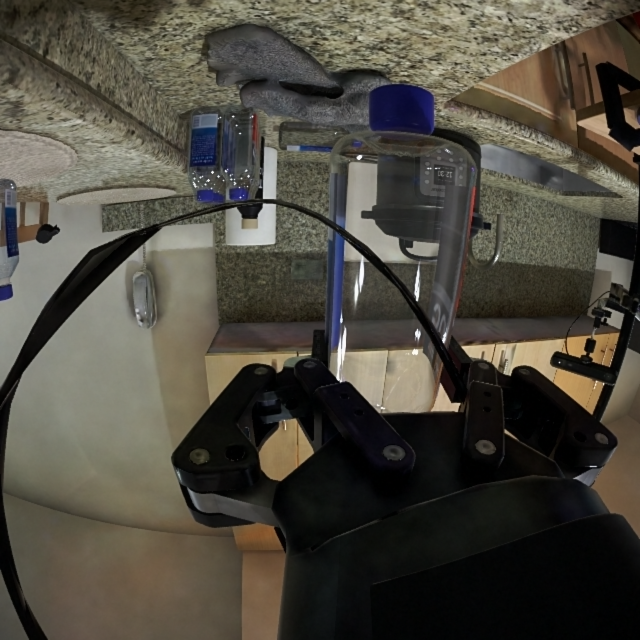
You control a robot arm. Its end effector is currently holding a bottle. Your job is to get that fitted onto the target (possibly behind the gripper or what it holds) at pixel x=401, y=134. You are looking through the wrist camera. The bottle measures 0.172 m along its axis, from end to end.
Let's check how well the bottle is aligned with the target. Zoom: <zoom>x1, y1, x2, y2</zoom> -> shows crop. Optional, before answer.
<zoom>290, 70, 540, 320</zoom>
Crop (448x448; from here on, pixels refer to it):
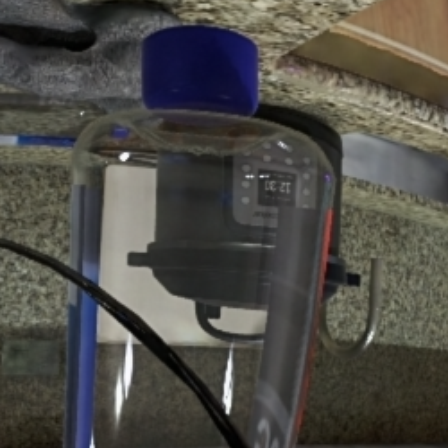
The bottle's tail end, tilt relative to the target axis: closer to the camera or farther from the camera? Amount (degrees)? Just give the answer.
farther, 8°
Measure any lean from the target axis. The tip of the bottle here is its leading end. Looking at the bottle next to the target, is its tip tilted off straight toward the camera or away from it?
Its tip is tilted off toward the camera.
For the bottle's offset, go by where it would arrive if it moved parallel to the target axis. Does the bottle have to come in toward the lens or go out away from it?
out
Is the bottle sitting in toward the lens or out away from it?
in
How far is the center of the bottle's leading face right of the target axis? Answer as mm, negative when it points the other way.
+0.4
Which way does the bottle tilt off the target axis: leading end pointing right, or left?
right
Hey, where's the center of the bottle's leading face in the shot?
[201, 124]
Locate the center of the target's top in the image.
[200, 115]
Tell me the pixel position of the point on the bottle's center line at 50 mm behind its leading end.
[188, 316]
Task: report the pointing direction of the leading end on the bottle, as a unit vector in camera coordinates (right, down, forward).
[0.02, -0.90, -0.43]
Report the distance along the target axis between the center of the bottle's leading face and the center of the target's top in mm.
5.2 mm
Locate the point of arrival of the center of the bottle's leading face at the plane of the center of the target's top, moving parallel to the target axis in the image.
[201, 105]
